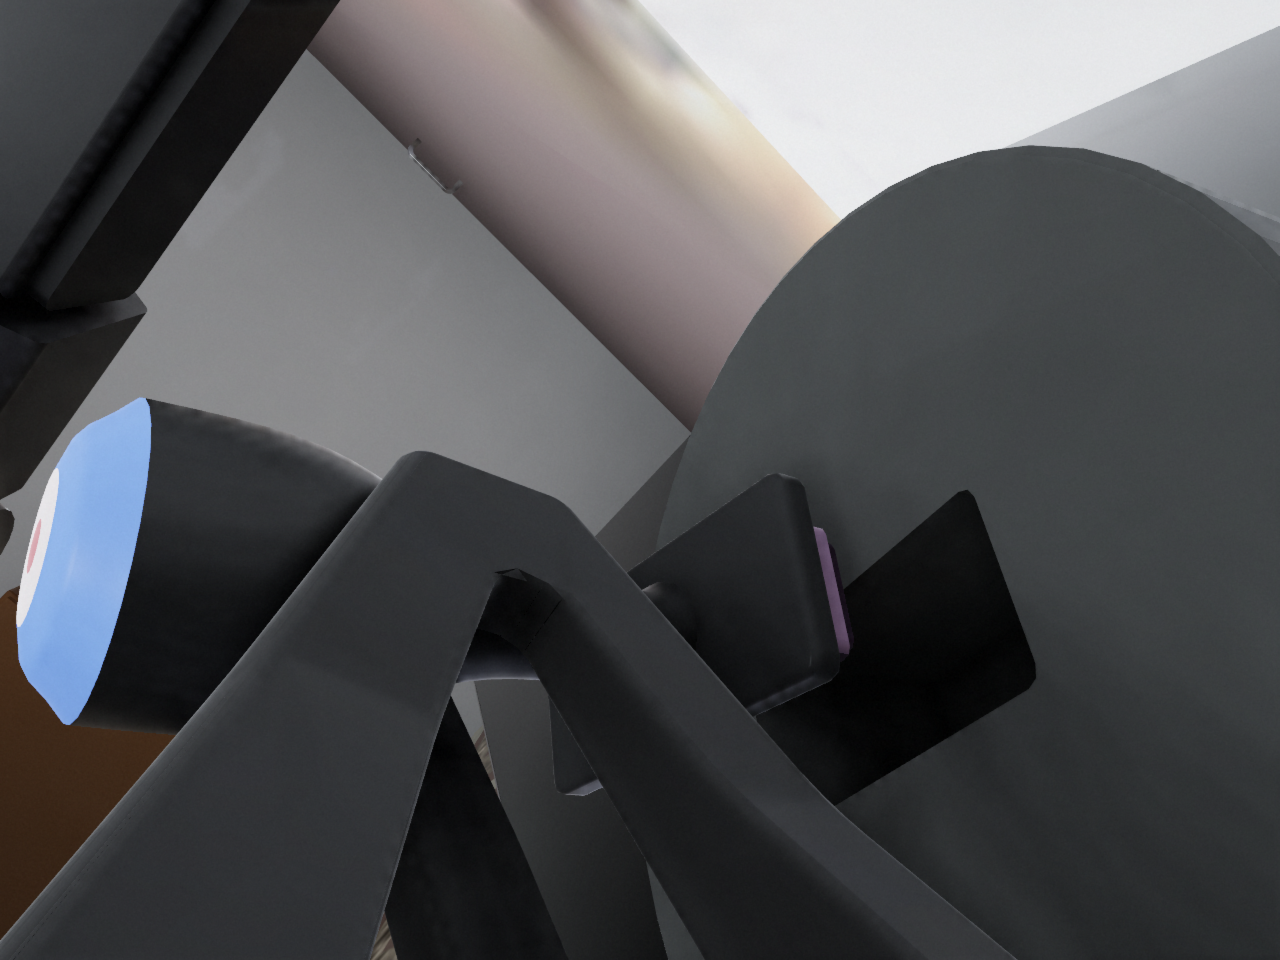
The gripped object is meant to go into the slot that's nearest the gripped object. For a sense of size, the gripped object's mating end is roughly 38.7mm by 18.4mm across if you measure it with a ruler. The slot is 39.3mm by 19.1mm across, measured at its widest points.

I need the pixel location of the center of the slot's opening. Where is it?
(867, 675)
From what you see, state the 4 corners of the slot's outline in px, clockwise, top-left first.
(746, 671), (969, 482), (1041, 681), (780, 838)
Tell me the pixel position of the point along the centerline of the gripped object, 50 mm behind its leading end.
(195, 571)
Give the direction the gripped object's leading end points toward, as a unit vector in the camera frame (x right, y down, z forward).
[0.81, 0.21, 0.55]
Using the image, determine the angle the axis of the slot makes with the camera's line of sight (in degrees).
51.9°
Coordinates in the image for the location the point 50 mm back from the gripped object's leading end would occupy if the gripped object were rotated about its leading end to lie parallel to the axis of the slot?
(173, 606)
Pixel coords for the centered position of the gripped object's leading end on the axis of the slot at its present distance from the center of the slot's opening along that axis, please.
(761, 666)
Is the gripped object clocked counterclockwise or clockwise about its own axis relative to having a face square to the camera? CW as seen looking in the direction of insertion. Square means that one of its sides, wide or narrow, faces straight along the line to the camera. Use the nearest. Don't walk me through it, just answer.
counterclockwise
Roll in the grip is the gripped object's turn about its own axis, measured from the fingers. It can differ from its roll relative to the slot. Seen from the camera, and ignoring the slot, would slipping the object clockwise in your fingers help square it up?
No
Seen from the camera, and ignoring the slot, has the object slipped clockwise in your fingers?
Yes
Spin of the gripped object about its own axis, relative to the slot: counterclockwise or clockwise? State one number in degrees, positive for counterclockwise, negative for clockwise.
-4.8
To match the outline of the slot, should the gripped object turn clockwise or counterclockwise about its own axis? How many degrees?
counterclockwise, 4.8°
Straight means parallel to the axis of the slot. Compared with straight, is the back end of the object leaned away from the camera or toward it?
Toward the camera
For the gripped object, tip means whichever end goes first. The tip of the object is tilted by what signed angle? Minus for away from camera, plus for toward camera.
-8.9°
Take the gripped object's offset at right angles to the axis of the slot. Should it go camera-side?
Yes.
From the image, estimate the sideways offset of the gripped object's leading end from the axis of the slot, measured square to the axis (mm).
7 mm
